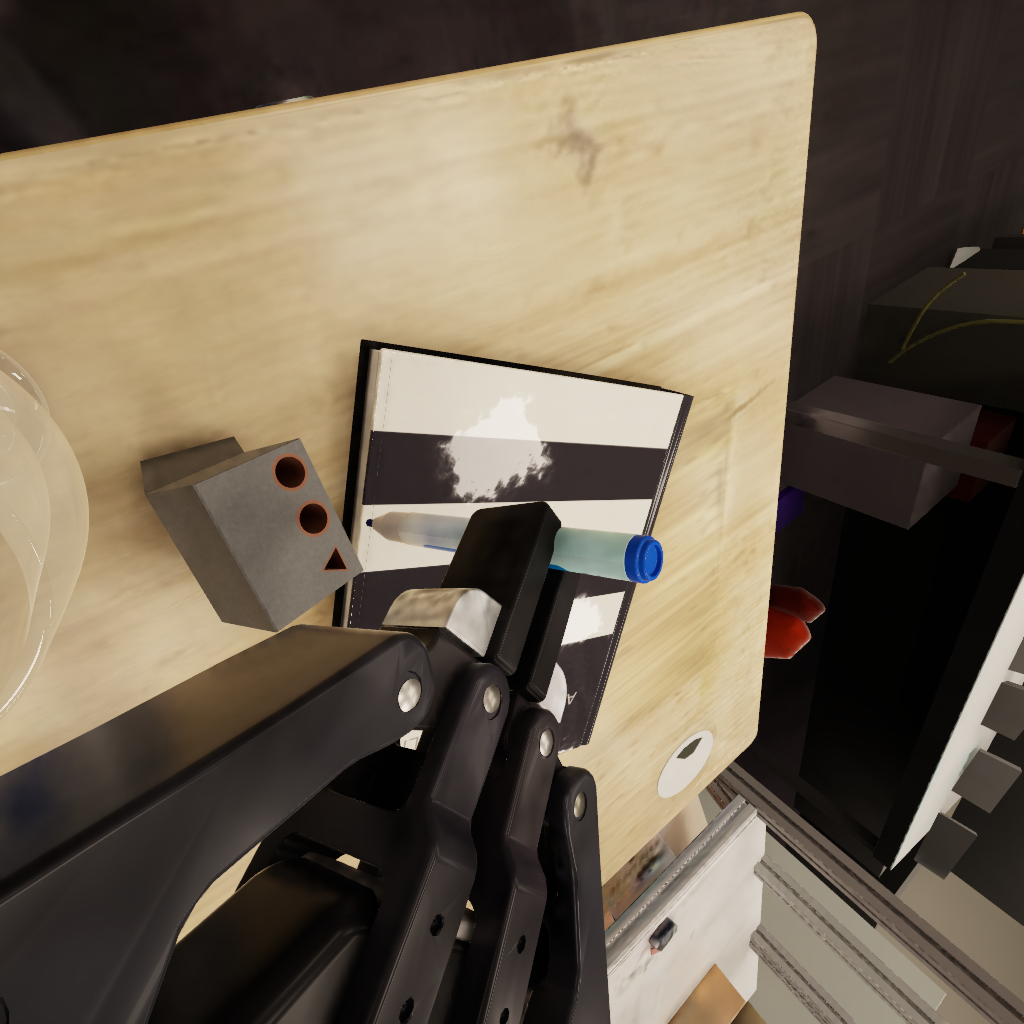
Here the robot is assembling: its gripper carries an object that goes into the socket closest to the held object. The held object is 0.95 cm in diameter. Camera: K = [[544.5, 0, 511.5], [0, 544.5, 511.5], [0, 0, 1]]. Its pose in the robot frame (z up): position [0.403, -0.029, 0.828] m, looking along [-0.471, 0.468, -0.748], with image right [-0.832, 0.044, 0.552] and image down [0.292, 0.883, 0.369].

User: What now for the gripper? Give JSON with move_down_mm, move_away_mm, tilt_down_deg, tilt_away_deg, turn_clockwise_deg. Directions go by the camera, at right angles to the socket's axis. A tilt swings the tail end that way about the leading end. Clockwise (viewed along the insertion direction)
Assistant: {"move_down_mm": -2.5, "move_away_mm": 0.1, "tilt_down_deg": -6, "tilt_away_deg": 2, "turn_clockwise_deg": 0}
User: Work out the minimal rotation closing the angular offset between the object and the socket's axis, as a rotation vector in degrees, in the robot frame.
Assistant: [5, -4, 1]
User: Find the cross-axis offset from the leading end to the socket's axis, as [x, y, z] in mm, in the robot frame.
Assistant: [-0.7, -2.2, -1.0]
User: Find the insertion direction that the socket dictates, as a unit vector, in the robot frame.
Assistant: [0.35, 0.31, -0.88]
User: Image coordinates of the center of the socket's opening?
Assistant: (313, 518)
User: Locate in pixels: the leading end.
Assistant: (367, 522)
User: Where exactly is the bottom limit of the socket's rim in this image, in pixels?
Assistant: (314, 533)
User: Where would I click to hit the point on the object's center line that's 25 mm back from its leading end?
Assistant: (418, 529)
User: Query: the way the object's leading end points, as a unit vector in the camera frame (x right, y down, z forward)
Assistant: [-0.75, -0.06, 0.66]
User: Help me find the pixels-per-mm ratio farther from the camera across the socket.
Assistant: 2.6
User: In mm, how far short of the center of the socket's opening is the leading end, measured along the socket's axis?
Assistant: 32 mm
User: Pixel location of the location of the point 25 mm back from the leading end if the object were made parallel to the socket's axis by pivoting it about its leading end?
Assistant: (420, 519)
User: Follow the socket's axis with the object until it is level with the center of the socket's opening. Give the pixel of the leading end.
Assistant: (313, 525)
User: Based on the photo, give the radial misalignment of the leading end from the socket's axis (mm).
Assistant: 2
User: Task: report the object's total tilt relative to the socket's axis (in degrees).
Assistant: 7
